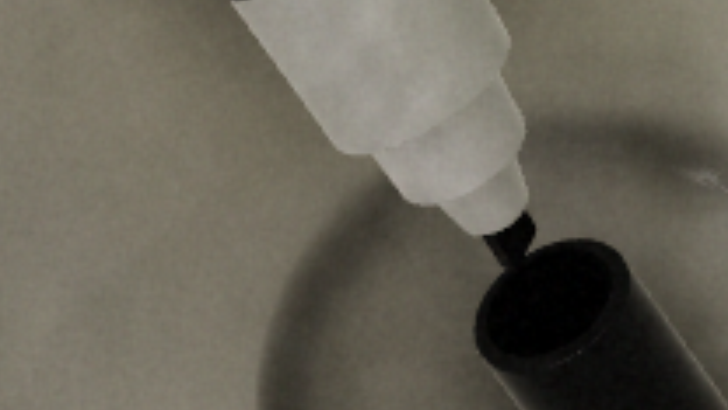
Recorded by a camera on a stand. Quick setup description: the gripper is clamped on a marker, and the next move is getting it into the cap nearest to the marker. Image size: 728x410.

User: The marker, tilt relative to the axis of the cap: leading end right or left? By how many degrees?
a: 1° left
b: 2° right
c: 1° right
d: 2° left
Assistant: d
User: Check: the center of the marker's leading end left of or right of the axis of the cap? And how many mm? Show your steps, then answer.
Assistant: Leading end at (520, 258), cap at (547, 301)
Gap along the axis ≈ 6.4 mm
Pushed straight in, it lands at (550, 301)
Its miss has a component of 2.0 px right
Scale that way ≈ 10.29 px/mm
Offset = 2.0 / 10.29 = 0.2 mm
Final answer: 0.2 mm right
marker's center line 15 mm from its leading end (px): (441, 134)
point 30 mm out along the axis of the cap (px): (380, 62)
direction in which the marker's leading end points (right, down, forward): [0.50, 0.70, 0.51]
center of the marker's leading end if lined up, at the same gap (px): (517, 258)
